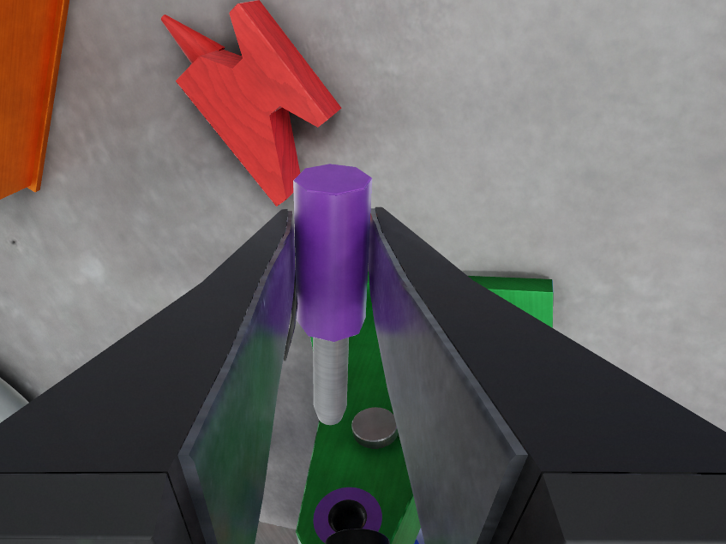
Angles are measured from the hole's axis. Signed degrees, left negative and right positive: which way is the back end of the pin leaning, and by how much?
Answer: +9°
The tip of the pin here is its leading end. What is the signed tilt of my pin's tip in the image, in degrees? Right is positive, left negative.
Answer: -9°
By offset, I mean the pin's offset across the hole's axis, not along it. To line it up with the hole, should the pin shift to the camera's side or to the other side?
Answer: the camera's side
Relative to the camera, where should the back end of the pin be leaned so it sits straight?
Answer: Away from the camera
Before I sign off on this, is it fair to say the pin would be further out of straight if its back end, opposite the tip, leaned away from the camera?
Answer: No
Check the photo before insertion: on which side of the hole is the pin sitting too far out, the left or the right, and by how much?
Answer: The right, 0.6 mm
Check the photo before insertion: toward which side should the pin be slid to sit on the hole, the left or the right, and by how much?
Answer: The left, 0.6 mm
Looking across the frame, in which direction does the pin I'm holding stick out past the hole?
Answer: To the right.
